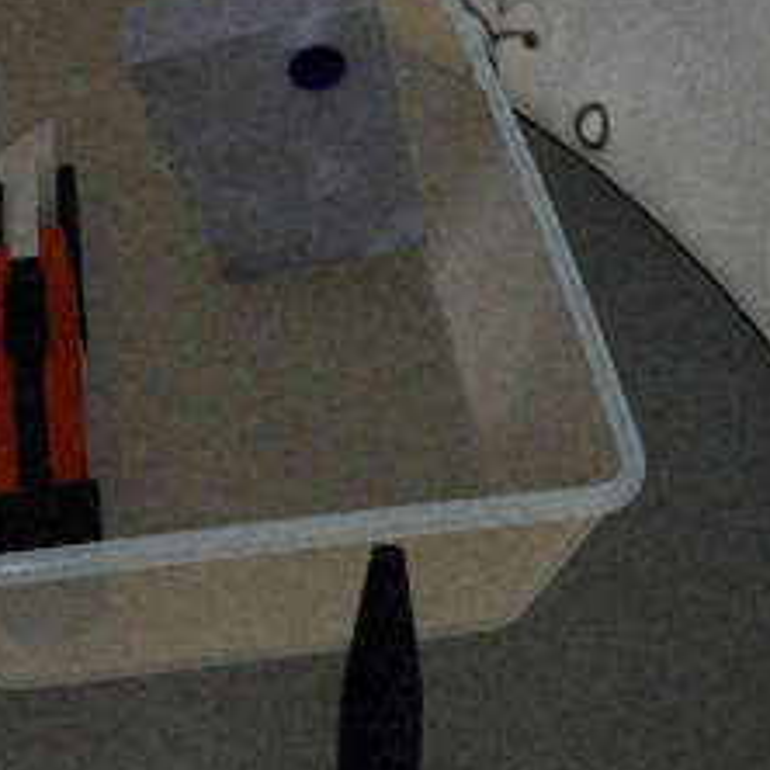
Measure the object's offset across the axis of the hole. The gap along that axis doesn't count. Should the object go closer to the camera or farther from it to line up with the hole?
Closer
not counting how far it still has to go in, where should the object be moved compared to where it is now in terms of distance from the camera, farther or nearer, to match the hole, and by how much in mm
nearer, 1.6 mm
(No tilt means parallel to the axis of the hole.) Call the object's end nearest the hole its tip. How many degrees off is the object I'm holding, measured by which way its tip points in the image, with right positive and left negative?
9°
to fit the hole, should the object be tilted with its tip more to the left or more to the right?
left
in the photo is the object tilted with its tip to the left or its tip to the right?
right
